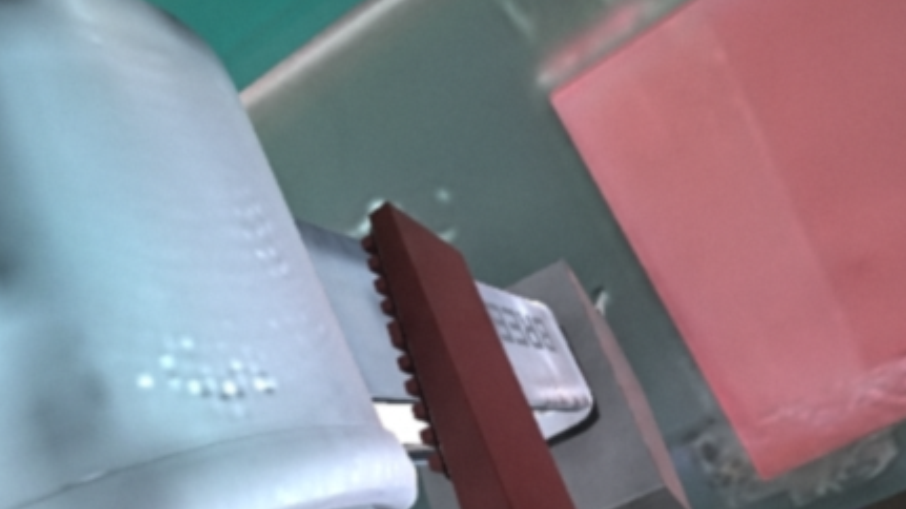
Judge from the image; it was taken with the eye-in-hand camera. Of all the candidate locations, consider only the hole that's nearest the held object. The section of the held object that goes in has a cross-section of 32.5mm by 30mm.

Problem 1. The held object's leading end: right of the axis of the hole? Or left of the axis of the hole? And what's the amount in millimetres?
Right, 2 mm
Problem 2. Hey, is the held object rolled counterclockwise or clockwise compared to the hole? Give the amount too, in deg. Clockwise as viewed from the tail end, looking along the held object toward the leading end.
0 deg
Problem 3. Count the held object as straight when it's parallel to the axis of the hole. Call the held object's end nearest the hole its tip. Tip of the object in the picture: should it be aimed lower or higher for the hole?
lower
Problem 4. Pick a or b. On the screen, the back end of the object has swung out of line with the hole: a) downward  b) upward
a
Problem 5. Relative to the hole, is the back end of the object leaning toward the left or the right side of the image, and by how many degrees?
Toward the left side, 4 degrees
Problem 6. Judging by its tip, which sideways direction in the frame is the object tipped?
Right
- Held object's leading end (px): (520, 380)
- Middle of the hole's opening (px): (527, 393)
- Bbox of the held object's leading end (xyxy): [447, 293, 601, 465]
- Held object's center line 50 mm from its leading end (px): (420, 368)
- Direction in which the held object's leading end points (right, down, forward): [0.48, 0.01, 0.88]
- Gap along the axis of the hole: 11 mm
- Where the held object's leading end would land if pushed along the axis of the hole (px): (535, 395)
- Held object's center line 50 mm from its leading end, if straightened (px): (432, 295)
